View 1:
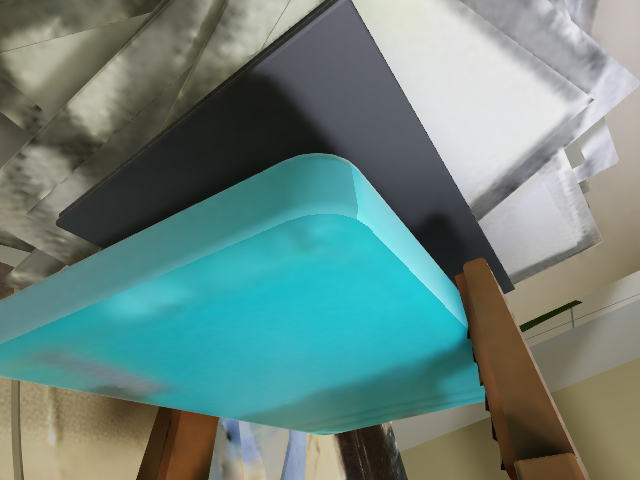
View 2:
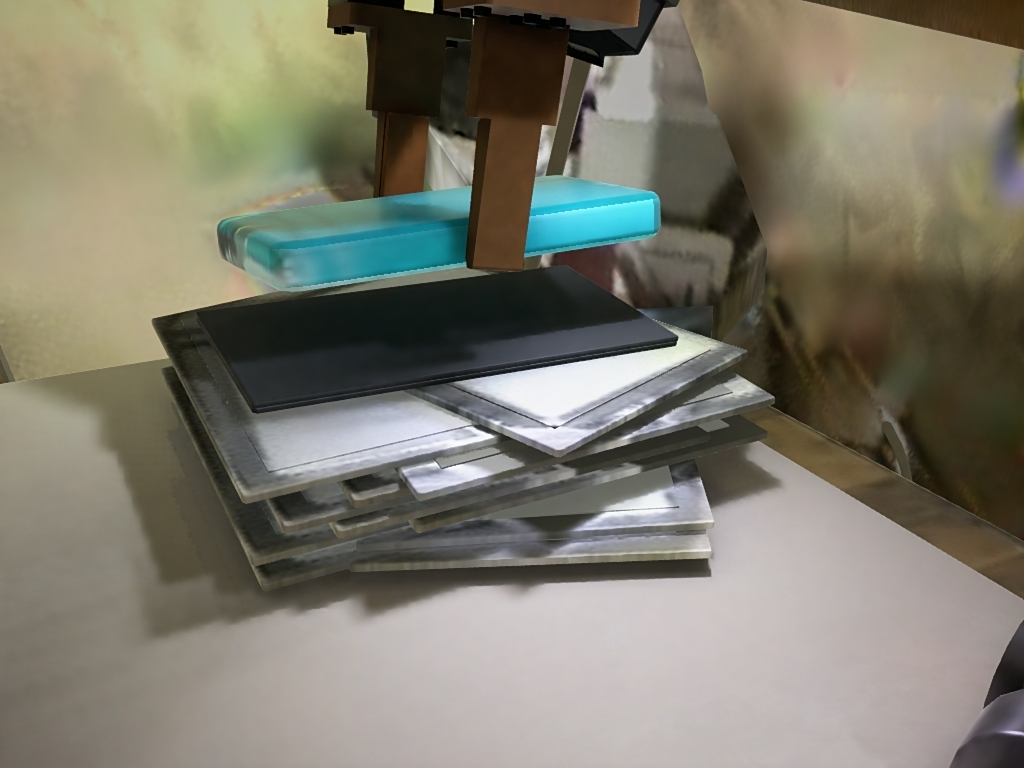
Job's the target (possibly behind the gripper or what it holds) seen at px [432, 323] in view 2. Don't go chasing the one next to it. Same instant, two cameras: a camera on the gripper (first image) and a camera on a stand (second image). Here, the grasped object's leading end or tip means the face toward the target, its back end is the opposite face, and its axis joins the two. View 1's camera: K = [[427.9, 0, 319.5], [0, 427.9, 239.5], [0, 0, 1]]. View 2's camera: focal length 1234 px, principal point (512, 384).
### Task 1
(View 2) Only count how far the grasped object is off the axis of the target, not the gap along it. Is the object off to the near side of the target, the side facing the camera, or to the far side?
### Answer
far
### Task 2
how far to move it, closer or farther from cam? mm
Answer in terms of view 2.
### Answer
closer, 11 mm
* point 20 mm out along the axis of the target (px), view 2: (431, 251)
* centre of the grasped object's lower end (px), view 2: (441, 248)
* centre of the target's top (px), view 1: (347, 266)
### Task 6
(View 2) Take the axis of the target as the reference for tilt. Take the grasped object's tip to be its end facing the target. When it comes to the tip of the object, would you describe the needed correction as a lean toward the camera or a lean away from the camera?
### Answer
Away
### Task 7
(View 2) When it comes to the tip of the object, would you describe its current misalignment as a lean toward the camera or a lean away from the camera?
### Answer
Toward
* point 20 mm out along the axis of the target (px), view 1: (368, 334)
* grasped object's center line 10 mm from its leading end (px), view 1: (322, 377)
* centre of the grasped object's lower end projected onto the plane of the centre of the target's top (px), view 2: (441, 308)
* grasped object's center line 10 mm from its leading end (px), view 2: (437, 211)
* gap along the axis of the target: 17 mm
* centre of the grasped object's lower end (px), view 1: (318, 333)
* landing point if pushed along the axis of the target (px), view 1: (304, 273)
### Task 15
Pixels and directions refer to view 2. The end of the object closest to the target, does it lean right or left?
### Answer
It leans right.
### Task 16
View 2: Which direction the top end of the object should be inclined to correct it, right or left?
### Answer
It should be inclined to the right.
